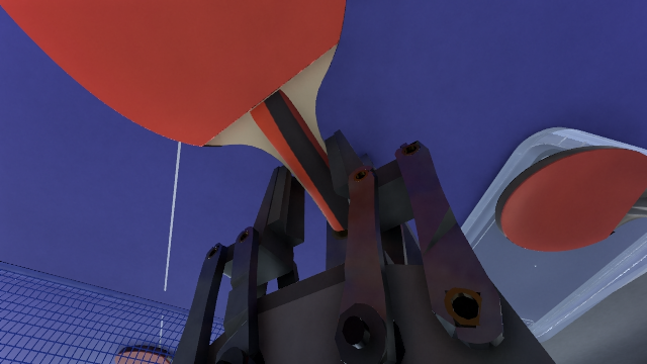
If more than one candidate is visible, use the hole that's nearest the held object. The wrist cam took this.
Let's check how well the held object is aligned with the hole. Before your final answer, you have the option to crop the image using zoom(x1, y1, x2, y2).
zoom(270, 90, 450, 270)
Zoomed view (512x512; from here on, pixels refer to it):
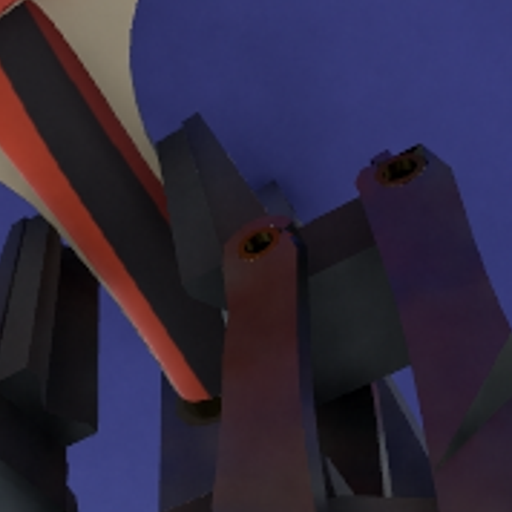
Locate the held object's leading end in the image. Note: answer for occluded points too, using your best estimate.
(230, 361)
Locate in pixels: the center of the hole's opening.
(239, 373)
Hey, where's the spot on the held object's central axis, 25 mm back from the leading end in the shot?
(184, 298)
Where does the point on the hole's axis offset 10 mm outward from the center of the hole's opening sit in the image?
(220, 349)
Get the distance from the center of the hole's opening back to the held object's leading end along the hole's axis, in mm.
4.8
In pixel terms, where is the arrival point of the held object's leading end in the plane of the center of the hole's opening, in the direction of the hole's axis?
(239, 372)
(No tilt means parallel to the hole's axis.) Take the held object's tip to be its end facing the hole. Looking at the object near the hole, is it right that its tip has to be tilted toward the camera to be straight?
Yes
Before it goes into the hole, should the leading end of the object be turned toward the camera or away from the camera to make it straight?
toward
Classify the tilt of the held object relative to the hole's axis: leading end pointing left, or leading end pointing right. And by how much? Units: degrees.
1 degree left
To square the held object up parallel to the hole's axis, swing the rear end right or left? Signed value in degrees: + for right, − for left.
-1
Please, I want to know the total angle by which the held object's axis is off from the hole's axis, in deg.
4
